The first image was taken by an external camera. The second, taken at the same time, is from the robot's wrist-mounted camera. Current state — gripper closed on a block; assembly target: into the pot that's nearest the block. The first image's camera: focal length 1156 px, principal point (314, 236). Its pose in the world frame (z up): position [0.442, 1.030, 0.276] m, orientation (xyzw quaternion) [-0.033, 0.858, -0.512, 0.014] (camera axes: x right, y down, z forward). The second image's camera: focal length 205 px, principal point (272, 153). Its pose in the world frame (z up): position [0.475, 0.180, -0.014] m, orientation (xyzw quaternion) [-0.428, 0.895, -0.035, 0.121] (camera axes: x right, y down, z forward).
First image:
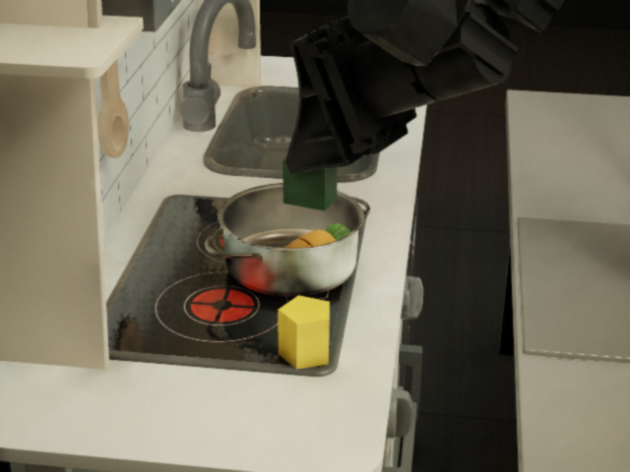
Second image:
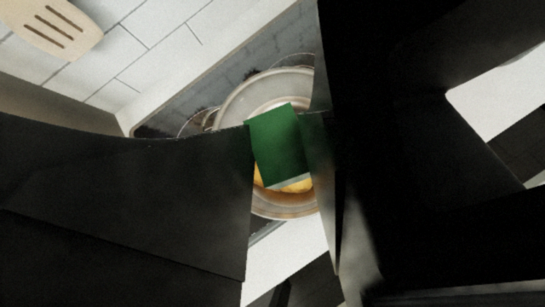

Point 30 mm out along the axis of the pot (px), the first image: (291, 181)
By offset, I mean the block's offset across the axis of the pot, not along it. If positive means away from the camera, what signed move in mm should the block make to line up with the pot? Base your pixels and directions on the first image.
+7 mm
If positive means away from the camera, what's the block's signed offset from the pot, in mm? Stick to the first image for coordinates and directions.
-7 mm
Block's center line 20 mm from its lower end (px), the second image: (283, 151)
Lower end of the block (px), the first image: (310, 200)
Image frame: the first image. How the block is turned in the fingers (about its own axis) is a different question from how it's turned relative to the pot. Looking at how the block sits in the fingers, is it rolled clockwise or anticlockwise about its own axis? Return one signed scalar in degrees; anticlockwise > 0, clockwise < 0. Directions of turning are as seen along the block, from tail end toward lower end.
11
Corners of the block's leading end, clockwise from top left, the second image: (261, 139), (296, 125), (316, 175), (277, 189)
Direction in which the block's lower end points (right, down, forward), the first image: [0.01, 0.88, 0.47]
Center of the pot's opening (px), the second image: (282, 138)
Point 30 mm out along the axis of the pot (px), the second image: (276, 127)
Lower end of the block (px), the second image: (287, 156)
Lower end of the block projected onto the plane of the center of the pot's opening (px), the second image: (289, 160)
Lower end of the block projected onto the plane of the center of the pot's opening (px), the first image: (310, 218)
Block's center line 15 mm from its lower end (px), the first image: (310, 184)
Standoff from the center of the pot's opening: 16 mm
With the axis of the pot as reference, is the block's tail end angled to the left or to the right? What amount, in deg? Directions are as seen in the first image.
1° left
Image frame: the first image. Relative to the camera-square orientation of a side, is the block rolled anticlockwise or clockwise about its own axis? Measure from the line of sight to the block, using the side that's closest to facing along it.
Clockwise
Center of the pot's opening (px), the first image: (291, 214)
